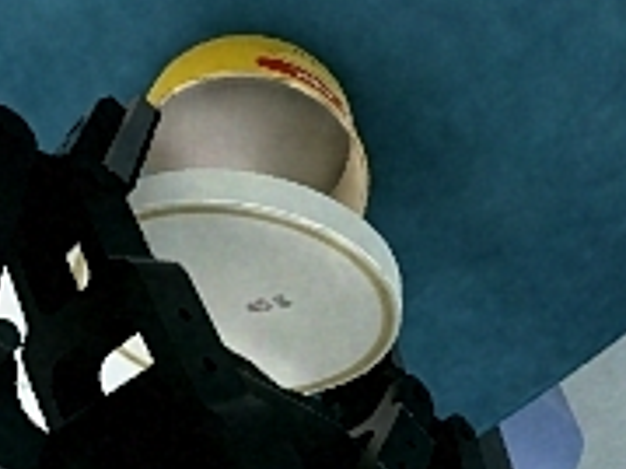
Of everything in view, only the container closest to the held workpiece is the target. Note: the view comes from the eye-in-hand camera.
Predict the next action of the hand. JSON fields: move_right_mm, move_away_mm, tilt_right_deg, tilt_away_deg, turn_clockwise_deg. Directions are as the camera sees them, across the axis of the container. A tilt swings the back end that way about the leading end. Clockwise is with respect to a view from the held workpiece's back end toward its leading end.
{"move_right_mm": 0.1, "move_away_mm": -1.4, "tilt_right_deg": 4, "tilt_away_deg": -17, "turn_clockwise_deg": 0}
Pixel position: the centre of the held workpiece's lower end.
(235,286)
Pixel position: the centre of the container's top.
(242,190)
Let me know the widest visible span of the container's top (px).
251 px
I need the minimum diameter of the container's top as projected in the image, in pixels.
220 px
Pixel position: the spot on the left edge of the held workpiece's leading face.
(77,261)
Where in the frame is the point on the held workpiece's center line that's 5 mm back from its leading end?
(232,304)
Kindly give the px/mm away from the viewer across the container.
3.1
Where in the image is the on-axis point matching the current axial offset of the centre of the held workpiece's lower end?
(235,281)
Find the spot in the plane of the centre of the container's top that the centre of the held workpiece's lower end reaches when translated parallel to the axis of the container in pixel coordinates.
(241,194)
